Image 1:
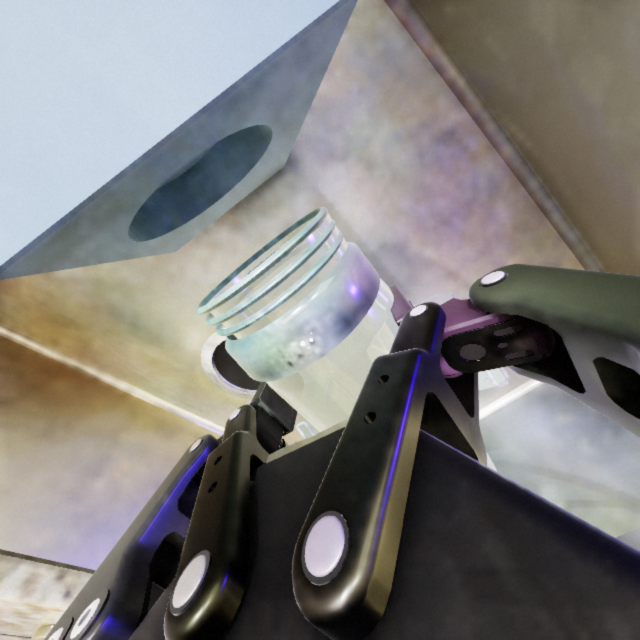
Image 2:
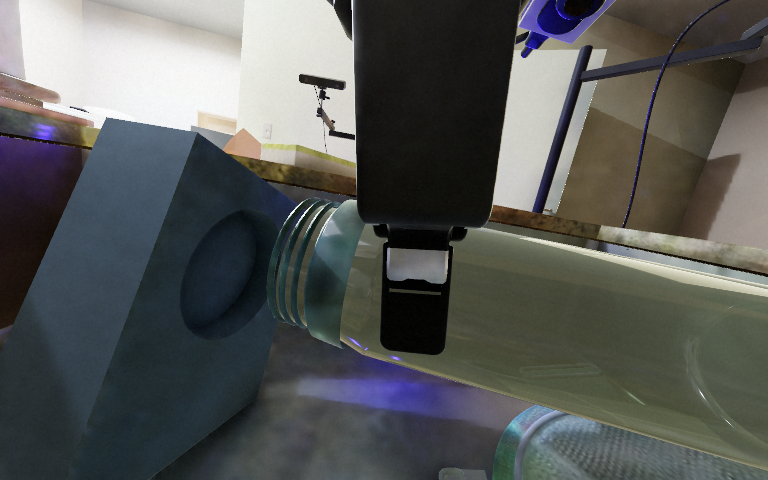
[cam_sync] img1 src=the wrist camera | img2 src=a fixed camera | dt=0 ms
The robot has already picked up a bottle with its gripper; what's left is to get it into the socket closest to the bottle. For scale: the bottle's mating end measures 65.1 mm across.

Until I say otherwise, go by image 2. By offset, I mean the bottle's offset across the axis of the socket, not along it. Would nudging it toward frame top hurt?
Yes

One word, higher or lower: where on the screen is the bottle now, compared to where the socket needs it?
higher

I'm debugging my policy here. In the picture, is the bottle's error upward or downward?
Upward
